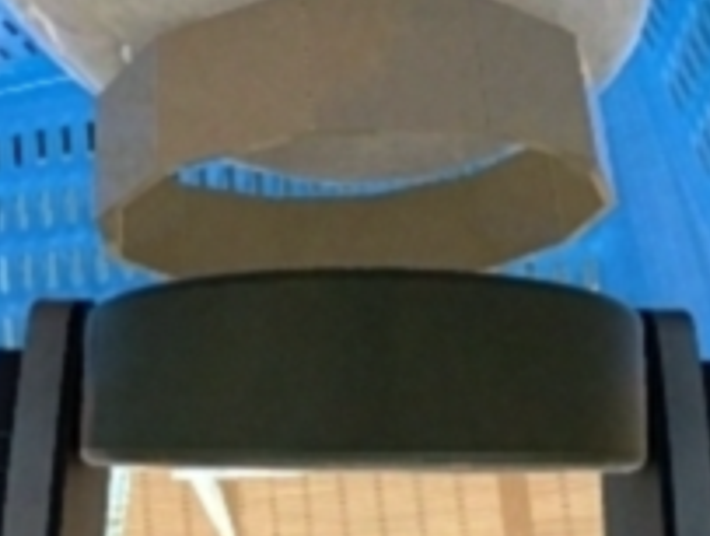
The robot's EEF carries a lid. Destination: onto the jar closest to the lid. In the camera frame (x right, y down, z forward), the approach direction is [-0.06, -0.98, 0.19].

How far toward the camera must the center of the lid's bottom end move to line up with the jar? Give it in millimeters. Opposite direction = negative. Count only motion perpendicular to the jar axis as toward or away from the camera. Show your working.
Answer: Leading end at [364, 324], jar at [358, 230]
Gap along the axis ≈ 9.1 mm
Pushed straight on, it lands at [358, 251]
Its miss has a component of 20.5 px away from the camera
Scale that way ≈ 2.42 px/mm
Offset = 20.5 / 2.42 = 8.5 mm
Final answer: 8.5
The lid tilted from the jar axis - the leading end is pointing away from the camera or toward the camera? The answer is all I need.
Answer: toward
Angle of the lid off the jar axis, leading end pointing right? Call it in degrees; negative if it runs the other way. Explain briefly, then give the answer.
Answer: Leading end at [364, 324]
10 mm back along its center line: [363, 408]
If it were straight, that would be at [370, 407]
The difference has a component of 6.9 px left
At about 8.46 px/mm, that's 6.9 / 8.46 = 0.8 mm
Its tail end leans asin(0.8 / 10) = 5° that way, so its leading end points right
Final answer: 5
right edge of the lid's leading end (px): [632, 326]
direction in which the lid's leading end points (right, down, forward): [0.02, -0.99, 0.15]
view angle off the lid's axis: 81°
